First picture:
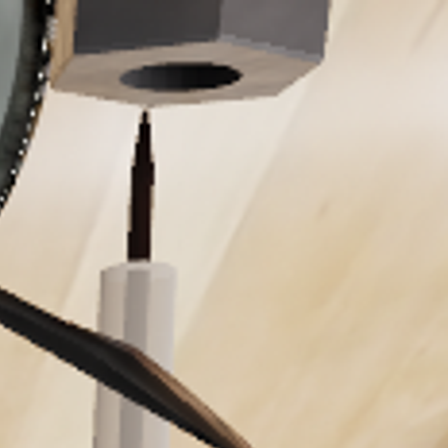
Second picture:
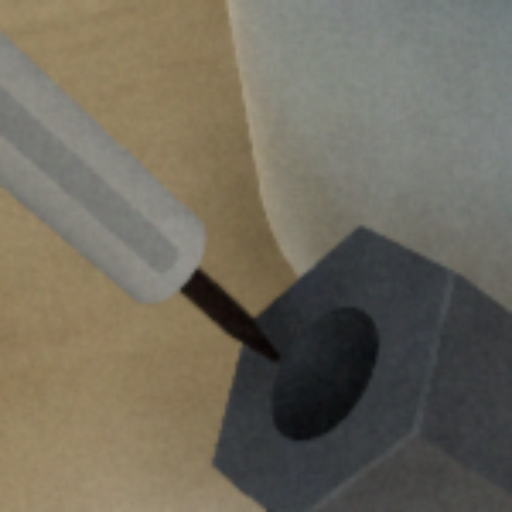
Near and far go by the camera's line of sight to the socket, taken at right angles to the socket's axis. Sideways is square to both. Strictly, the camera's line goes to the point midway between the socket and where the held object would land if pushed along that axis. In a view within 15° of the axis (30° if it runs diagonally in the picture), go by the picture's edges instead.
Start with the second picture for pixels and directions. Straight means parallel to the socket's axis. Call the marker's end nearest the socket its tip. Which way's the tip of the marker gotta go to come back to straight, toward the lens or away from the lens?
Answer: Toward

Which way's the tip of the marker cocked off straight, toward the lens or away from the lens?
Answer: Away

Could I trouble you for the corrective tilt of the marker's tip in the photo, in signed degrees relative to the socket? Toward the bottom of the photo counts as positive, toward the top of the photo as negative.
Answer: -7°

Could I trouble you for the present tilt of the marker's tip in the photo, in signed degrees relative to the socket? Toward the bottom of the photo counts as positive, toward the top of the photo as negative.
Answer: +7°

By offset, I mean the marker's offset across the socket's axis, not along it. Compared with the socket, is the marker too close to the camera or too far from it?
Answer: Too far
